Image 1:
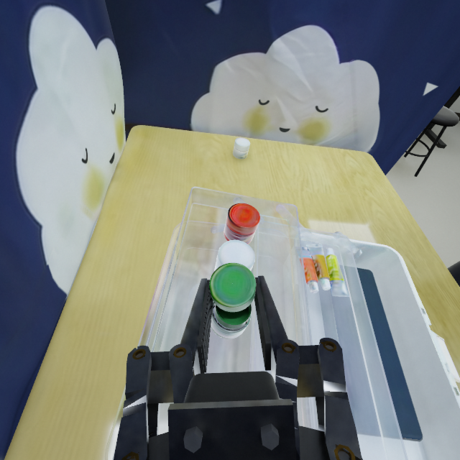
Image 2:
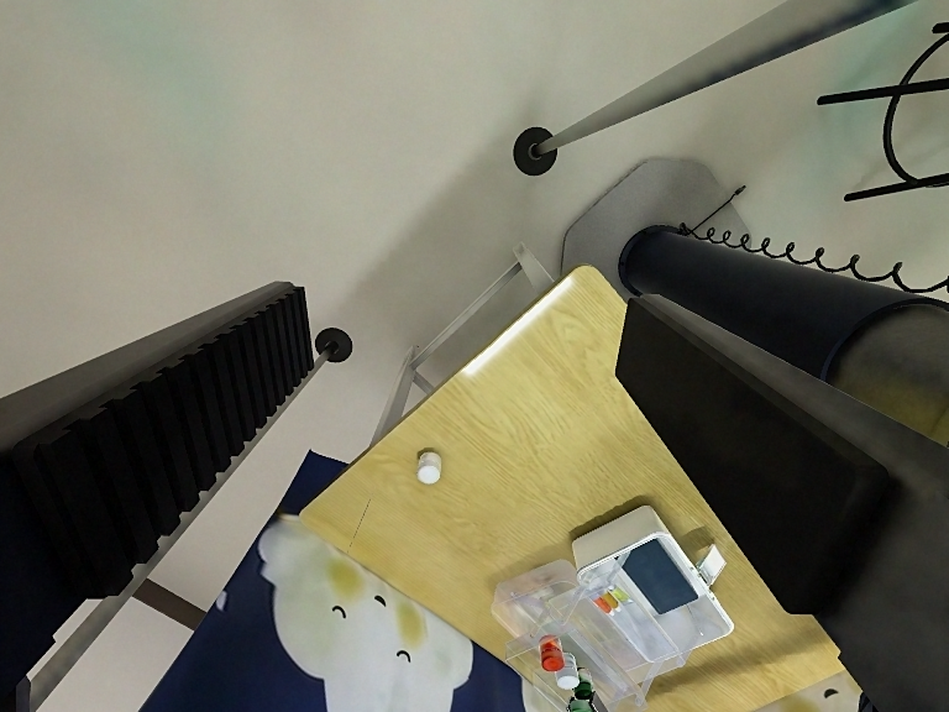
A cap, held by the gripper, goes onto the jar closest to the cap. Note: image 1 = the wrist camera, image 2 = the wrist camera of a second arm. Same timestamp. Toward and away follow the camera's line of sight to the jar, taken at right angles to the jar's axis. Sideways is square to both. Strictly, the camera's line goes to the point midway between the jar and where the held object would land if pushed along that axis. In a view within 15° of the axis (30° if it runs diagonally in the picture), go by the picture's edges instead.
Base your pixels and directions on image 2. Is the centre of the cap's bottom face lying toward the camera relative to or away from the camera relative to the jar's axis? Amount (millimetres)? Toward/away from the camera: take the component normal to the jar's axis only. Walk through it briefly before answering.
Image 2: leading end at (581, 703), jar at (583, 695)
Image 1: leading end at (233, 289), jar at (233, 306)
Let g be the gap along the axis, d the offset away from image 2's camera, and s the offset to the right in image 2
s ≈ -6.1 mm
In image 2 it looks 9.7 mm out along the axis: 0.89 g + 0.46 d = 9.7
In image 1 it looks 10.9 mm out along the axis: 0.39 g - 0.92 d - 0.07 s = 10.9
Solving: g = 13.8 mm, d = -5.5 mm
Answer: toward, 5.5 mm
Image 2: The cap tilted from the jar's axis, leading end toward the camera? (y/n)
yes
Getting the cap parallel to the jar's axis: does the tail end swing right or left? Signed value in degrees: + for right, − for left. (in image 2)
8
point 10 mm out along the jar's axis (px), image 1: (235, 301)
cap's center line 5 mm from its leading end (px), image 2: (582, 708)
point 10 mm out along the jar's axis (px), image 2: (585, 702)
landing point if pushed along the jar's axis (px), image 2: (579, 693)
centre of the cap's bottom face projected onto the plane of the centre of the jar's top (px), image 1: (230, 296)
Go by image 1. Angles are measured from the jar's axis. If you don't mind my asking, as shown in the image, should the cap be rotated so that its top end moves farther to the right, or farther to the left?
Its top end should move 9° farther to the right.
